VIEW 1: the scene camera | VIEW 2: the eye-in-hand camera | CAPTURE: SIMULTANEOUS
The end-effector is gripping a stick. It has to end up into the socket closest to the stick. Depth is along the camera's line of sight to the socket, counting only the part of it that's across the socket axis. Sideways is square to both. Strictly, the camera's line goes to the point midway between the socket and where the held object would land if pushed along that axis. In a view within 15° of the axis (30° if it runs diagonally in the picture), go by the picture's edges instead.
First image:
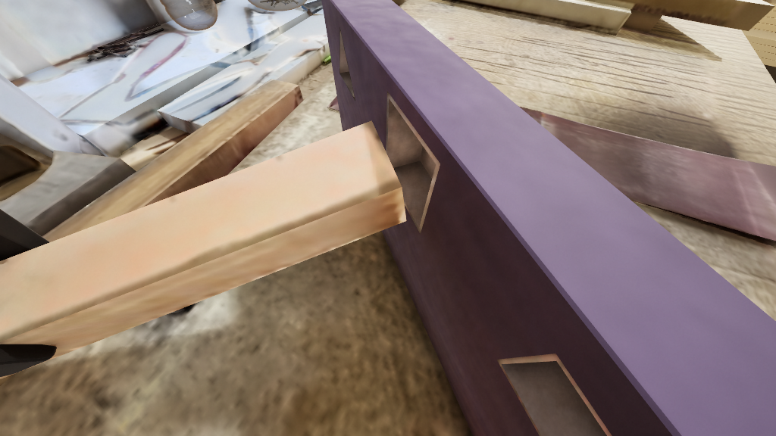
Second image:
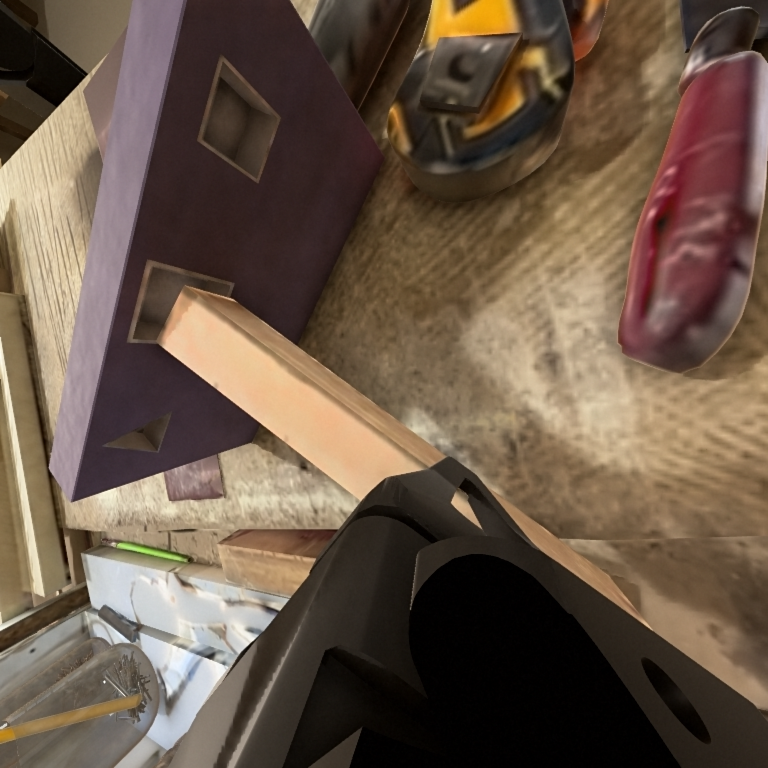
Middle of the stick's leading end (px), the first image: (390, 175)
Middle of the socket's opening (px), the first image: (404, 167)
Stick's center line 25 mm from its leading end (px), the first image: (322, 201)
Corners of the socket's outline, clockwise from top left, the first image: (388, 98), (436, 164), (419, 228), (386, 169)
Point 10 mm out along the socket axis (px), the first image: (377, 175)
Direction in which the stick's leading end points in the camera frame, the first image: [0.93, -0.36, 0.02]
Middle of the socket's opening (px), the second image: (185, 310)
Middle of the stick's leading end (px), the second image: (197, 318)
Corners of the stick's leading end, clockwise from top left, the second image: (184, 285), (233, 299), (208, 344), (155, 341)
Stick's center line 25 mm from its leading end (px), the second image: (241, 351)
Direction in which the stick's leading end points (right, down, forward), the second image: [-0.81, -0.59, 0.08]
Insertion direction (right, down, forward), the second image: [-0.77, -0.57, 0.29]
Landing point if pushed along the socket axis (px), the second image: (191, 313)
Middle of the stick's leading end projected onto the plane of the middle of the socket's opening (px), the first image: (403, 171)
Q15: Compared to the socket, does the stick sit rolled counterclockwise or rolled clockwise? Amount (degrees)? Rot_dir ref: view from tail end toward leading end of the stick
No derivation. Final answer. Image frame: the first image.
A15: 8° clockwise
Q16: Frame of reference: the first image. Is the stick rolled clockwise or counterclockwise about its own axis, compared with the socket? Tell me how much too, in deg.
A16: 8° clockwise
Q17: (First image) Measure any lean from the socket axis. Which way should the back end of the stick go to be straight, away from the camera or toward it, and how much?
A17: Toward the camera, 11 degrees.
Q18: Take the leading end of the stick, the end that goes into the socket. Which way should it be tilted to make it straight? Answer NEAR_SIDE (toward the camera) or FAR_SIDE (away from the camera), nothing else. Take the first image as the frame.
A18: FAR_SIDE
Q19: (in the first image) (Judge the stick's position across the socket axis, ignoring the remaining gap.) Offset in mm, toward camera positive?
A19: -2.7 mm
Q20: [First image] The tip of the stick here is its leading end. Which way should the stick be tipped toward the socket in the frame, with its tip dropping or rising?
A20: dropping
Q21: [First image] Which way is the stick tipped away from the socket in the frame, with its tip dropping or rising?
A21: rising
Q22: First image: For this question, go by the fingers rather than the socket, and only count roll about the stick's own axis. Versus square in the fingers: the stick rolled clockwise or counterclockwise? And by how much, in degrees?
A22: 8° clockwise
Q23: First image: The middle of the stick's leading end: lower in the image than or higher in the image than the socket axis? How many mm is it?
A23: 1.1 mm lower
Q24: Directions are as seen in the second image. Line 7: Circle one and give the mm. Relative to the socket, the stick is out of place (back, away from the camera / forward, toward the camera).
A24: Back, away from the camera, 2.9 mm
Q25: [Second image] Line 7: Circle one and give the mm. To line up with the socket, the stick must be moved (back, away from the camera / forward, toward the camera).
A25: Forward, toward the camera, 2.9 mm
